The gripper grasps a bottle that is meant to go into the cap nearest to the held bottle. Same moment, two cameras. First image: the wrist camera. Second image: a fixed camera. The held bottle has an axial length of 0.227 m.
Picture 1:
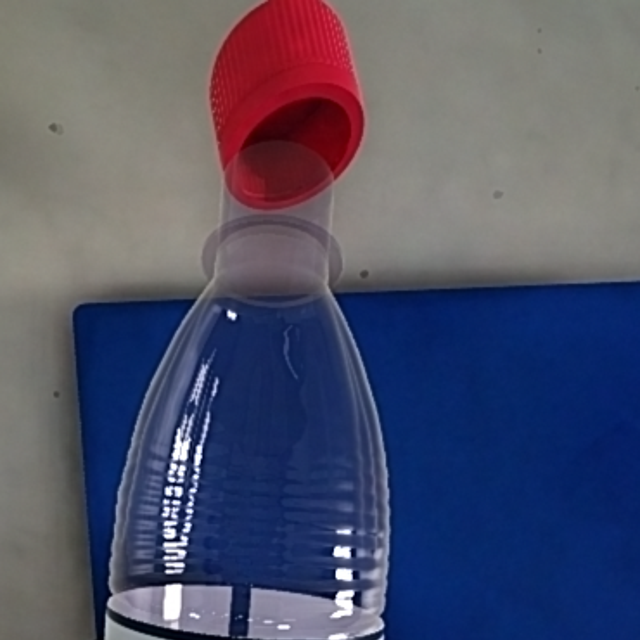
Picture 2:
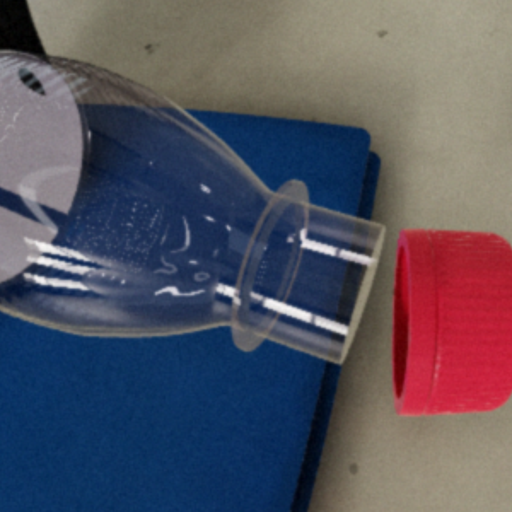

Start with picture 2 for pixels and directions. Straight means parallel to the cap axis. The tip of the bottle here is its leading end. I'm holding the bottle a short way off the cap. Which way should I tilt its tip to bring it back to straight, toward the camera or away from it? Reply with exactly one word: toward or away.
away
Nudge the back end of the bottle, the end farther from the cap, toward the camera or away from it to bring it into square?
Toward the camera
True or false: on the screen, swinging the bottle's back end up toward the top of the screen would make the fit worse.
True
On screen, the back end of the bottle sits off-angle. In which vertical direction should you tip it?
Down
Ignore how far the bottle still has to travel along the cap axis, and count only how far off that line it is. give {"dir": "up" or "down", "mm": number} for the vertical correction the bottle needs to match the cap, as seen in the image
{"dir": "down", "mm": 4.4}
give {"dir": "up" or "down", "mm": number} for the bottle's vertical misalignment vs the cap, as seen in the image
{"dir": "up", "mm": 4.4}
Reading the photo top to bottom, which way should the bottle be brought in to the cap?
Toward the bottom
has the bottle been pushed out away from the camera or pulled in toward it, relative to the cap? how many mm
pushed out away from the camera, 1.5 mm
